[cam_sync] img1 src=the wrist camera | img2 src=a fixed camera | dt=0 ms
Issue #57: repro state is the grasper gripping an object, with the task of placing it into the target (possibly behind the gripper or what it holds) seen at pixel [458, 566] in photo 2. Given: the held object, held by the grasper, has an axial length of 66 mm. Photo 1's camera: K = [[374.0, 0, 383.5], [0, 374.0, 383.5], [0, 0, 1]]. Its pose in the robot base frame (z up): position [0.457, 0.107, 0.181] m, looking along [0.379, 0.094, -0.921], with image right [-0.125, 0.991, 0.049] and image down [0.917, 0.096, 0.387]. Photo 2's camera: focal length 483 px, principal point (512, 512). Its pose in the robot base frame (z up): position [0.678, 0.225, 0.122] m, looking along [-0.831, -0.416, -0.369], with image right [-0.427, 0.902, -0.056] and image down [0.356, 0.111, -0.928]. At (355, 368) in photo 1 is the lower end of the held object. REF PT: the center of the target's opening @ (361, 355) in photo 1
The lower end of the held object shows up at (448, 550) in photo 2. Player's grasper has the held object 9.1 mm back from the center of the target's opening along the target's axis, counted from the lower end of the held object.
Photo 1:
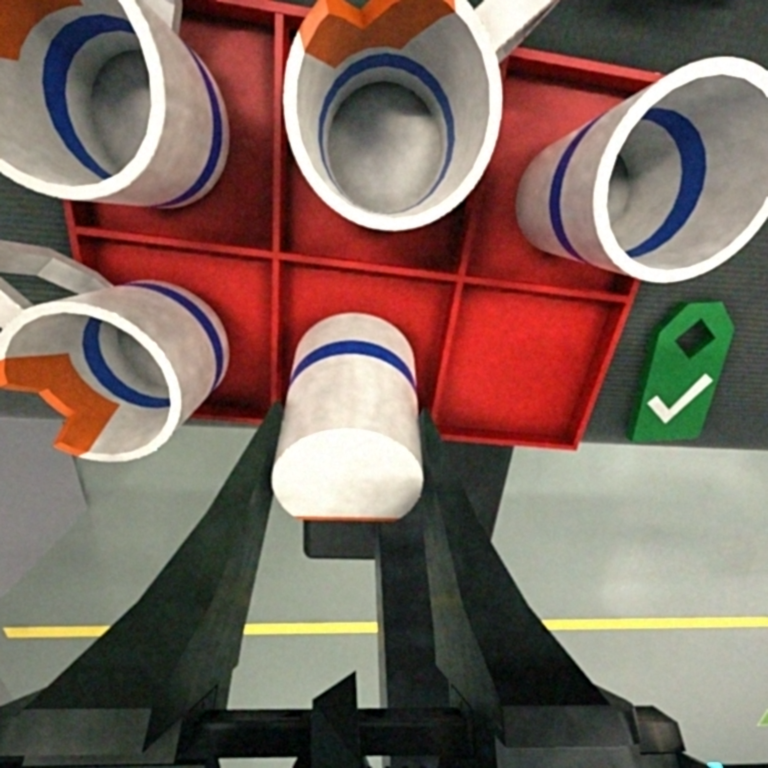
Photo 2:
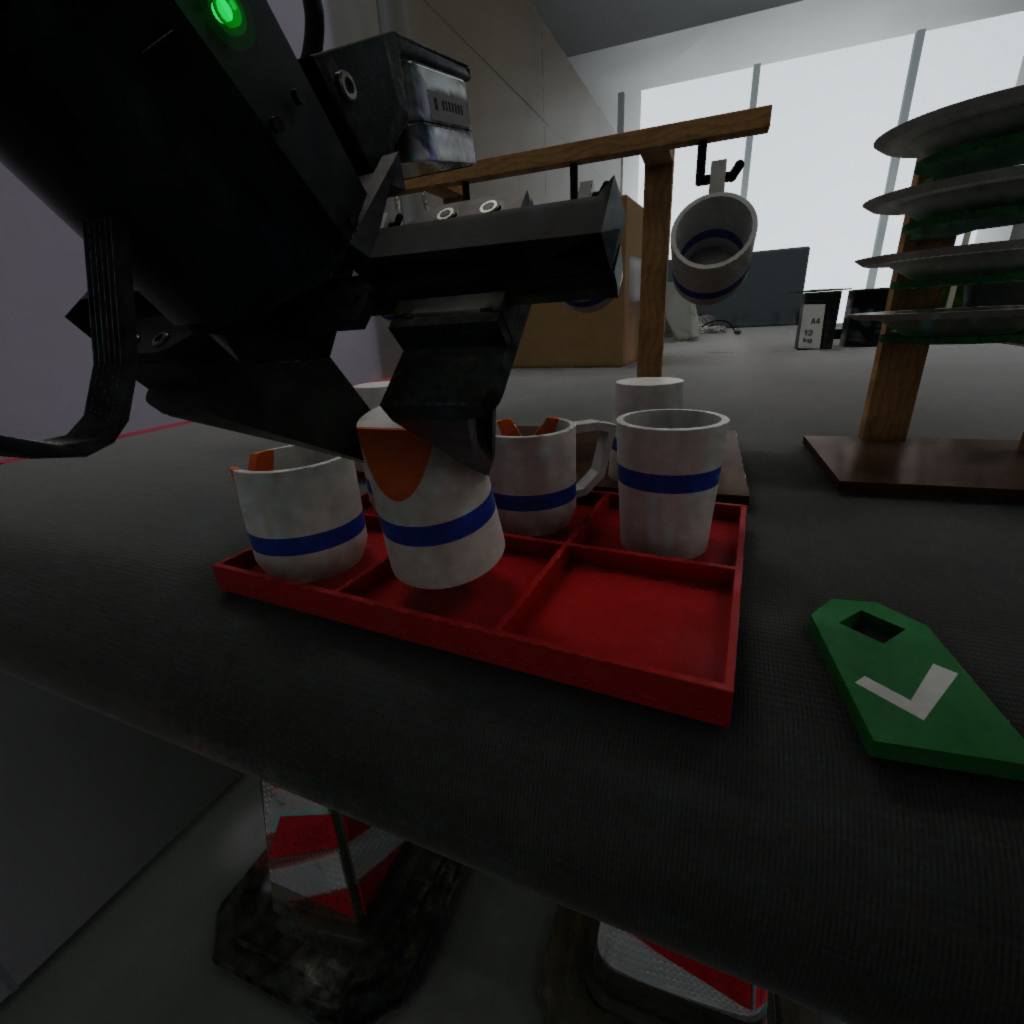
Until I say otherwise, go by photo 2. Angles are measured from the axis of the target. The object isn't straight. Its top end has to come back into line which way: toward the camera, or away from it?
away
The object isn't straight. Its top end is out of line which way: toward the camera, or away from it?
toward
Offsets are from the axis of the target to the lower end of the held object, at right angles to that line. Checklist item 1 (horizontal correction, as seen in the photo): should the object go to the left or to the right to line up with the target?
Right
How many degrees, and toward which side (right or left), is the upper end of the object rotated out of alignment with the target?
6.0° to the left
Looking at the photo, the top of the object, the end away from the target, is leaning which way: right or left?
left
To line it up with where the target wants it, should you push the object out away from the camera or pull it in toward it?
Push out
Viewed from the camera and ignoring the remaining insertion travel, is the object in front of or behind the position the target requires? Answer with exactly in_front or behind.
in_front
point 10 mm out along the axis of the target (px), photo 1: (360, 362)
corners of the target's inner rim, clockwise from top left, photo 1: (278, 258), (457, 281), (427, 433), (275, 420)
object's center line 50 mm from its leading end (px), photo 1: (350, 448)
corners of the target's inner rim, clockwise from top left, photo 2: (337, 591), (435, 525), (563, 544), (493, 629)
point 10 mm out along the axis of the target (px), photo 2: (456, 546)
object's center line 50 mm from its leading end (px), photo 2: (423, 451)
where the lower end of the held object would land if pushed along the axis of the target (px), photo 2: (450, 568)
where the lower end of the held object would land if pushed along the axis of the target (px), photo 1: (355, 361)
